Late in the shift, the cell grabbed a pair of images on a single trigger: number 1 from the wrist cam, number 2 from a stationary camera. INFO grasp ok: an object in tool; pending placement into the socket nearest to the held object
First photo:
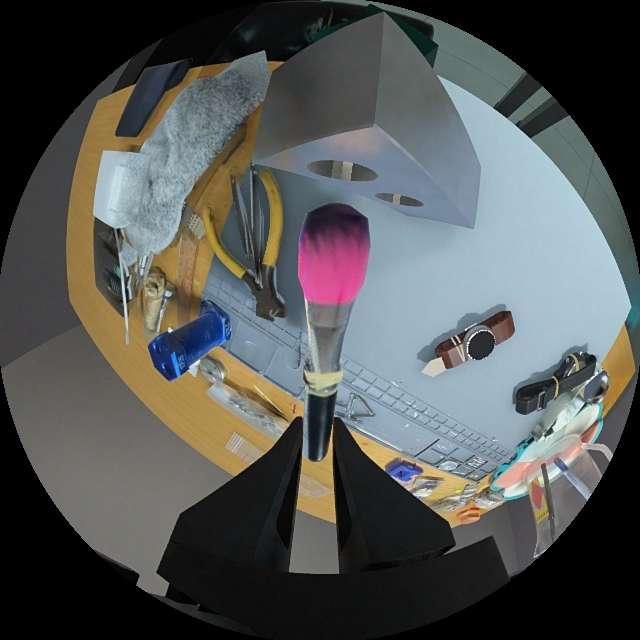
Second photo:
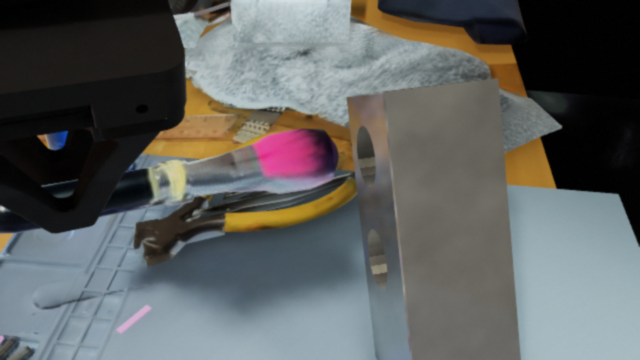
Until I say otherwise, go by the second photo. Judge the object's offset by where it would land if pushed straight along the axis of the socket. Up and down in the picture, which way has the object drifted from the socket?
Up
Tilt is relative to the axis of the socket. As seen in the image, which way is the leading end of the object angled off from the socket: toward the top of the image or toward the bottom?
top
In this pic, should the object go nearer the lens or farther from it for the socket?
Farther
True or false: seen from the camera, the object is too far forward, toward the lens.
True
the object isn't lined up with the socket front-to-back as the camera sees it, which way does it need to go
back, away from the camera
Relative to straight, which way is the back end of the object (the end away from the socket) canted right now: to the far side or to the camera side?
Camera side
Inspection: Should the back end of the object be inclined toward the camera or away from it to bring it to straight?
The back end should be inclined 3° away from the camera.
